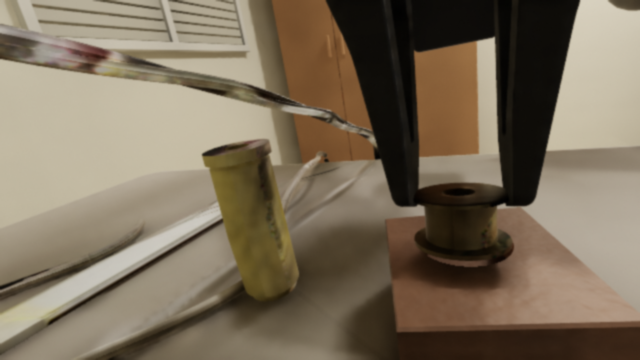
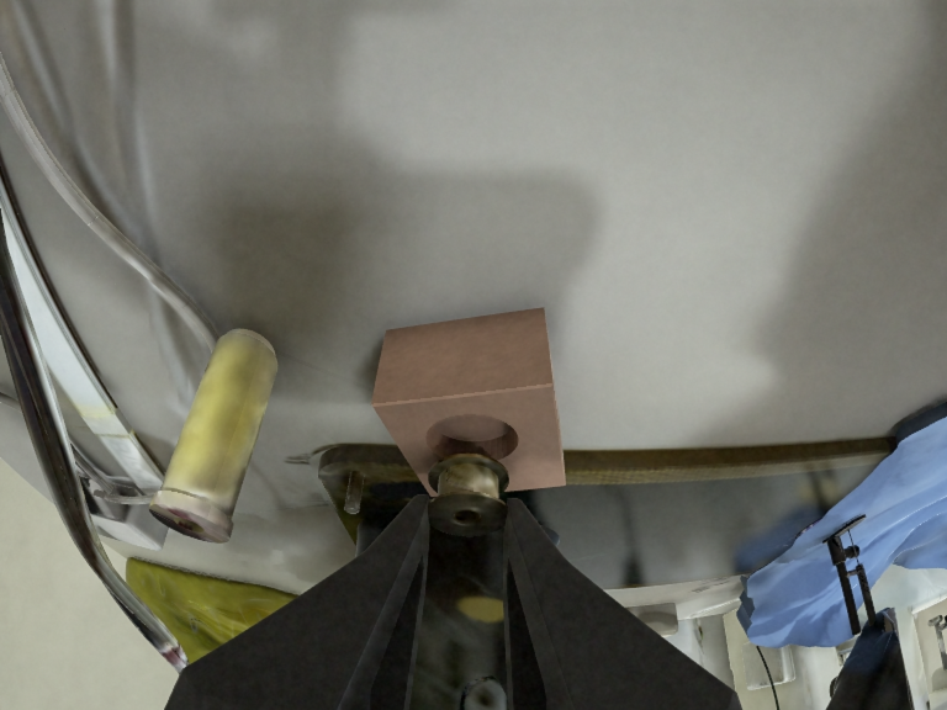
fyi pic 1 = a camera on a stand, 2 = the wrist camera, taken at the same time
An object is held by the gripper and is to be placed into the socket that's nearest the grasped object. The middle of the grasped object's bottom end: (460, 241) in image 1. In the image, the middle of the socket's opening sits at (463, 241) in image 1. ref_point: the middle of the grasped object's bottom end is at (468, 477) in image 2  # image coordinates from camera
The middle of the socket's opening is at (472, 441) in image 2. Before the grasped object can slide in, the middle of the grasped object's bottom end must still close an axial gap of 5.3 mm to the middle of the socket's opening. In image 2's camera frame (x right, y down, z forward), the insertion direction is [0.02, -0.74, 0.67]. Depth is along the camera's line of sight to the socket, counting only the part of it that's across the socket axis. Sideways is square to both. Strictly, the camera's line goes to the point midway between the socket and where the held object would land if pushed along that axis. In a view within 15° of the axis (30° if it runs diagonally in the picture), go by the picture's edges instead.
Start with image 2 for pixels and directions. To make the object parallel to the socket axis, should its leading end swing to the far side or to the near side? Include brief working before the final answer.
If it were straight, the object would be seen about 62° from end-on
It's seen about 55° from end-on
Its tail end leans 62 - 55 = 7° to the near side, so its leading end points to the far side
Answer: near side
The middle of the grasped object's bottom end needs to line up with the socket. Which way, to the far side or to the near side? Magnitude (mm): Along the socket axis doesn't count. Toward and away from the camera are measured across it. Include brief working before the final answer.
Image 2: leading end at (468, 477), socket at (472, 441)
Image 1: leading end at (460, 241), socket at (463, 241)
Let g be the gap along the axis, d the offset away from image 2's camera, and s the offset to the right in image 2
s ≈ -0.5 mm
In image 2 it looks 9.3 mm out along the axis: 0.85 g + 0.53 d = 9.3
In image 1 it looks 0.1 mm out along the axis: 0.87 g - 0.49 d = 0.1
Solving: g = 5.3 mm, d = 9.1 mm
Answer: near side, 9.1 mm
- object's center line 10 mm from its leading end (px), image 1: (458, 199)
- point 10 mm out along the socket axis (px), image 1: (461, 206)
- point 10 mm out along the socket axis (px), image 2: (470, 477)
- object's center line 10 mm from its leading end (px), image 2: (467, 511)
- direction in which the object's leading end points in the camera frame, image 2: [0.02, -0.65, 0.76]
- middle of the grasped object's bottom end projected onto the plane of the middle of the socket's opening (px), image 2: (469, 459)
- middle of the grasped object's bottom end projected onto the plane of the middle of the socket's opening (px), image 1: (461, 261)
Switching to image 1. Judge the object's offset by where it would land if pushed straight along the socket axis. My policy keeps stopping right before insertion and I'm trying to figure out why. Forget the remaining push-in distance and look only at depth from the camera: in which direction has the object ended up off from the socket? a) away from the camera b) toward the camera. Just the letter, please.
b
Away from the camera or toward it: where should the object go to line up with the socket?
Away from it
